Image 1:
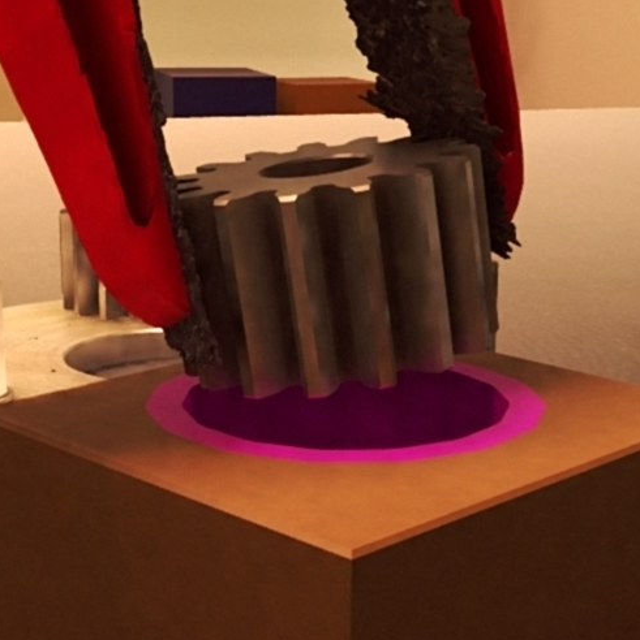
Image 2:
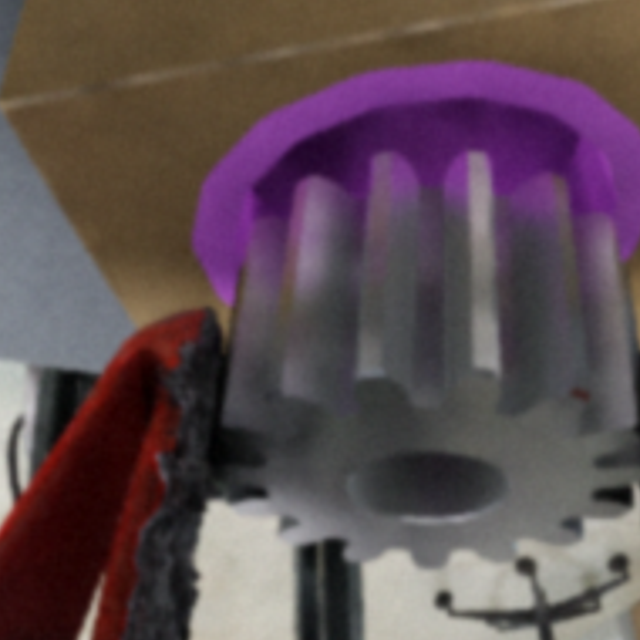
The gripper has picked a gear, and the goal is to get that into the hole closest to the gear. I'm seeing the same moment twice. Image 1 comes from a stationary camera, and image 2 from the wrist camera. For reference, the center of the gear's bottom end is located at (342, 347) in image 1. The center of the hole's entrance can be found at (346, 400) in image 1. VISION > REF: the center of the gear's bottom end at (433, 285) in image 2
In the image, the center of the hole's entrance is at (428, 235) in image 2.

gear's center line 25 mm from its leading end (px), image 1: (316, 164)
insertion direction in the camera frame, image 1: [-0.01, 0.97, 0.25]
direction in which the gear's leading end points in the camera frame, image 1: [0.13, 0.95, 0.28]
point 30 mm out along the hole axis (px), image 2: (464, 476)
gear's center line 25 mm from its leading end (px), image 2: (429, 490)
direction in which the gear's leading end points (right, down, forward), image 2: [0.08, -0.63, 0.77]
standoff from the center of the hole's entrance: 0.73 cm
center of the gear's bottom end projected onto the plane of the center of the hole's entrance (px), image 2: (425, 233)
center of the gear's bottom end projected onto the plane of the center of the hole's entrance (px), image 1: (341, 399)

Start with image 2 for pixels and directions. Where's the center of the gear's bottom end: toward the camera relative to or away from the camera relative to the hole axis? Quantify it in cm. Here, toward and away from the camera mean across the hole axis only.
toward, 0.06 cm

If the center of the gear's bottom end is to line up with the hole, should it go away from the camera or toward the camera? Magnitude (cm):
away, 0.06 cm

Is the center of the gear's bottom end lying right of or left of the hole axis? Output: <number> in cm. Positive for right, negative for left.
-0.03

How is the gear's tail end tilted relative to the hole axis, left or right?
left

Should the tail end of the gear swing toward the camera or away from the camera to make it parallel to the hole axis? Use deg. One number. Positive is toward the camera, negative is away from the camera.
-4

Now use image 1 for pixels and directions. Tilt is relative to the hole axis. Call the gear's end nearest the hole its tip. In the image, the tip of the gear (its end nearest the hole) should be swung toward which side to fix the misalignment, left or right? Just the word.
left

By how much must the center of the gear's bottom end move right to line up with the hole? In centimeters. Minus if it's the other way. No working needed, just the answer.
0.06

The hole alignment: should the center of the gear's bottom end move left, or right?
right
